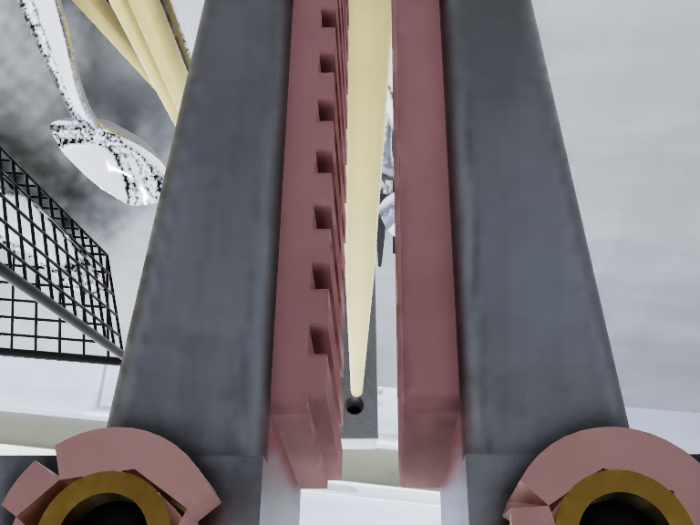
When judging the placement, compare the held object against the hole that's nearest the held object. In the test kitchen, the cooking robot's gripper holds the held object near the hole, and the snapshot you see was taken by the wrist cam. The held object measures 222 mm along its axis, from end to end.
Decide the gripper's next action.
Tilt the held object's back end 3 deg toward the bottom of the picture, pivoting on its leading end. Move the held object 2.4 mm toward the bottom of the picture. Then push it straight in.
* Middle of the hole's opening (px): [354, 405]
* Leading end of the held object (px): [356, 391]
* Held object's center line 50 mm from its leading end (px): [357, 351]
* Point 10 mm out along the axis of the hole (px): [355, 400]
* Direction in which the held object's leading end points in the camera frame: [0.00, 0.37, 0.93]

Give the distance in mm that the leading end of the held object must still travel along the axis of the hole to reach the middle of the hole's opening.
Can't tell exactly from nearly end-on: roughly 0 to 30 mm. A look from the side would settle it.
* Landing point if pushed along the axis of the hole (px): [356, 398]
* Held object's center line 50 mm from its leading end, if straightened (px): [359, 360]
